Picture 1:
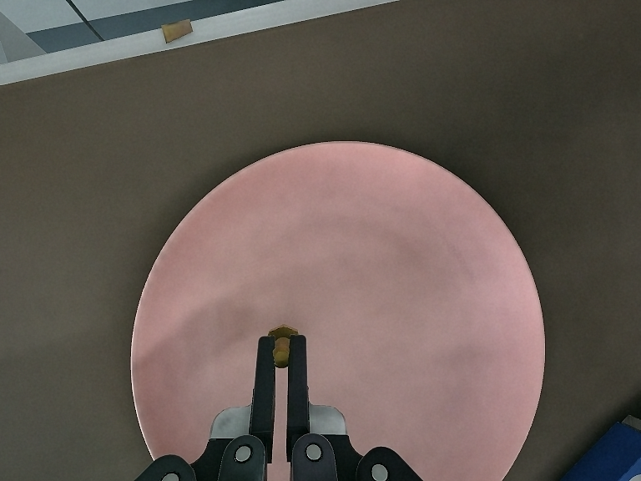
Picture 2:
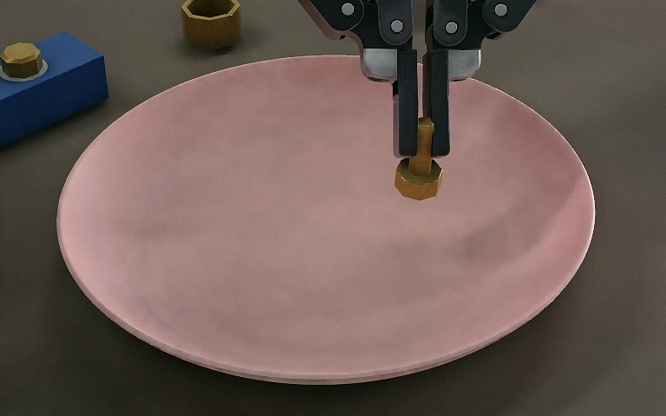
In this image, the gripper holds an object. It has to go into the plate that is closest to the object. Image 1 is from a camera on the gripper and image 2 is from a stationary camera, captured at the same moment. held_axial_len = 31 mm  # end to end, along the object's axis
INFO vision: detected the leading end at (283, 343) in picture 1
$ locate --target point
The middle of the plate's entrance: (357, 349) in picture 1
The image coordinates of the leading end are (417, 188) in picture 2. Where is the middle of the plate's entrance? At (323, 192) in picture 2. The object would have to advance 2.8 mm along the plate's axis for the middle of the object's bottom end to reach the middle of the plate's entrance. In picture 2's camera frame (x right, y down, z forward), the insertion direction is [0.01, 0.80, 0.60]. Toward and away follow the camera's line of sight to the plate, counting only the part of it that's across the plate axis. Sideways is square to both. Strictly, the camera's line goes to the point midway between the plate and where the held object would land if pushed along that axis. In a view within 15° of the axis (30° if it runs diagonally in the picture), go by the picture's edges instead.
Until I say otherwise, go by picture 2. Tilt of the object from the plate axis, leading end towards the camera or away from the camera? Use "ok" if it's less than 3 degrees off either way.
away

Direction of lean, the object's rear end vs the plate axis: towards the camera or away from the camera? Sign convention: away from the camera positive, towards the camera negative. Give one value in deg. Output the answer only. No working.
-4

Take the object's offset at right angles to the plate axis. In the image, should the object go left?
Yes

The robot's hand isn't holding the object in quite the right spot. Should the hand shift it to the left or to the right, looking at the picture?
It should shift it to the left.

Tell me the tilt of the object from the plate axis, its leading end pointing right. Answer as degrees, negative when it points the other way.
-3

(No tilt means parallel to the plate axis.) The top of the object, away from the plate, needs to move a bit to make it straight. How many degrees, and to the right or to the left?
3° to the left

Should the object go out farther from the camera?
Yes

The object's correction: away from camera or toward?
Away from the camera.

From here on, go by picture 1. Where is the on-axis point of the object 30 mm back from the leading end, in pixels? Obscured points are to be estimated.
(281, 357)

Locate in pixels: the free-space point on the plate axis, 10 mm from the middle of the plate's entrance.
(362, 355)

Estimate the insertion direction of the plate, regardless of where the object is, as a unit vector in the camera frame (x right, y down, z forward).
[-0.14, 0.05, 0.99]

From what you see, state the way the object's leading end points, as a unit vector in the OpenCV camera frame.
[-0.08, 0.12, 0.99]

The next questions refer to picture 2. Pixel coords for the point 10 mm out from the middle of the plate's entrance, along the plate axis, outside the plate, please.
(323, 170)

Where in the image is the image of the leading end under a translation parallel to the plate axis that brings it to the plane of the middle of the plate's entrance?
(417, 194)

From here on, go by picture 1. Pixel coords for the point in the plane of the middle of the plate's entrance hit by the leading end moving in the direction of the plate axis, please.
(283, 341)
